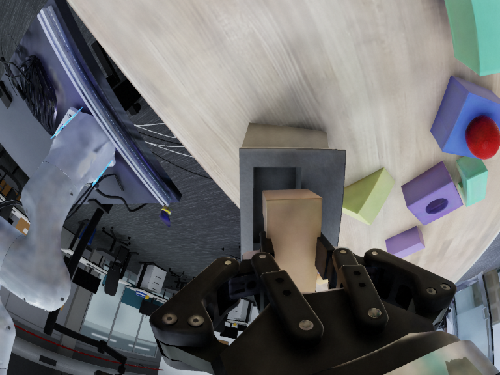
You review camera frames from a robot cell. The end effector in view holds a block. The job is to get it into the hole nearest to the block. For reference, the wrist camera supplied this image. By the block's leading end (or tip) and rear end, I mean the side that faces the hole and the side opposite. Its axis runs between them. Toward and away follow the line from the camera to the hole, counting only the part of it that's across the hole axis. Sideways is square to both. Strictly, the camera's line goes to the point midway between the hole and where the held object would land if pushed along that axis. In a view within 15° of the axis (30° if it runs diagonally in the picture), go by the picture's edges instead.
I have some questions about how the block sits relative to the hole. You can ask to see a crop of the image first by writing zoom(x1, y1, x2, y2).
zoom(170, 110, 370, 310)
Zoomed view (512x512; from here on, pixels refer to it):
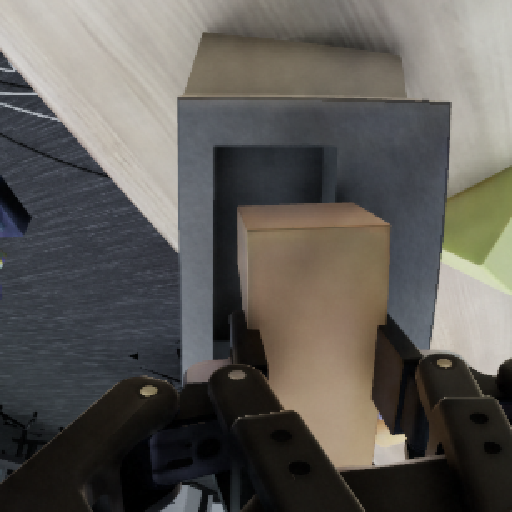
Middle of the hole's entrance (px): (273, 264)
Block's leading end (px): (294, 316)
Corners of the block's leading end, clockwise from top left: (236, 205), (352, 201), (342, 410), (238, 417)
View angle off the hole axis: 18.7°
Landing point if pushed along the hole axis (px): (292, 310)
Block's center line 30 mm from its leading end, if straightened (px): (308, 356)

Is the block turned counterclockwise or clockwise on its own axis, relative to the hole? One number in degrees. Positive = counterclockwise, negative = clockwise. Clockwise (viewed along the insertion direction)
1.2

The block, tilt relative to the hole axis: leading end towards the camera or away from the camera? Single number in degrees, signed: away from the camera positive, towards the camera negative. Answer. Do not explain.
1.9

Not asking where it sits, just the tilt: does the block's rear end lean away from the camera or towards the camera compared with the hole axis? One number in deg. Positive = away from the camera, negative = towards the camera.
-1.9

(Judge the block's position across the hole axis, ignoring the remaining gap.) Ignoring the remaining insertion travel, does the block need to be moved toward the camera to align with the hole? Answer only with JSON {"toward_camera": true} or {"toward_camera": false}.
{"toward_camera": true}

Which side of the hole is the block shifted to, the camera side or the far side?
The far side, 18.1 mm.
